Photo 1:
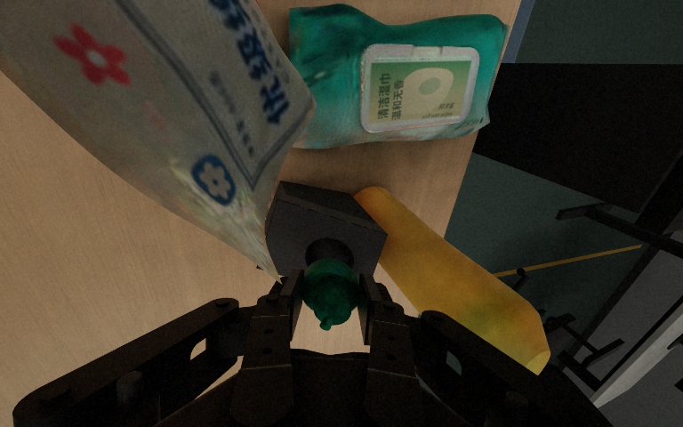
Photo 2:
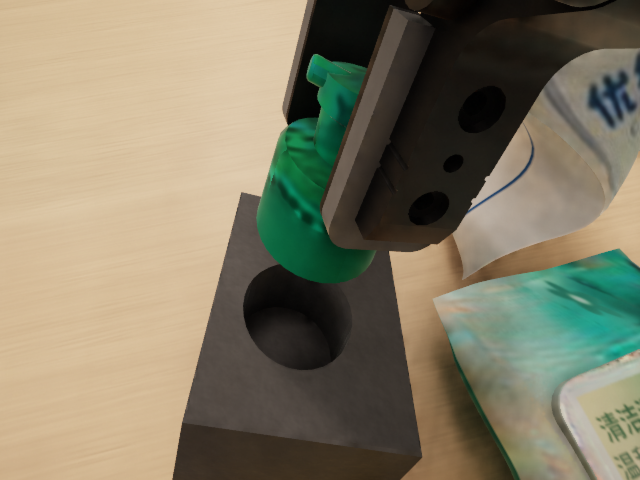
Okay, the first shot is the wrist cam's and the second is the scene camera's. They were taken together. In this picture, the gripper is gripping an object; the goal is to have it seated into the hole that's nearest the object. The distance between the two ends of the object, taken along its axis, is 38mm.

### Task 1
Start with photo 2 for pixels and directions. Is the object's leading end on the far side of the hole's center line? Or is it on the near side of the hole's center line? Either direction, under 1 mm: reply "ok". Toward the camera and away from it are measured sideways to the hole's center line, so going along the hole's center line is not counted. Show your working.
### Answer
Photo 2: leading end at (317, 228), hole at (299, 311)
Photo 1: leading end at (331, 280), hole at (329, 258)
Let g be the gap along the axis, d the offset away from photo 2's camera, and s the offset to the right in photo 2
s ≈ -3.1 mm
In photo 2 it looks 19.3 mm out along the axis: 0.67 g + 0.74 d + 0.01 s = 19.3
In photo 1 it looks 14.0 mm out along the axis: 0.31 g - 0.5 d - 0.8 s = 14.0
Solving: g = 32.2 mm, d = -3.1 mm
Final answer: near side
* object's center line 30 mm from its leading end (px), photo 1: (332, 303)
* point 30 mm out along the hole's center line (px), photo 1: (330, 273)
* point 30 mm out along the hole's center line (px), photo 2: (329, 233)
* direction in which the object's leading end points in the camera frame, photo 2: [-0.27, 0.73, 0.62]
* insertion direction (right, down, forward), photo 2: [-0.28, 0.73, 0.62]
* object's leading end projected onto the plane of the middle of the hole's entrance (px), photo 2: (286, 314)
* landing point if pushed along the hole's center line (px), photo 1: (330, 263)
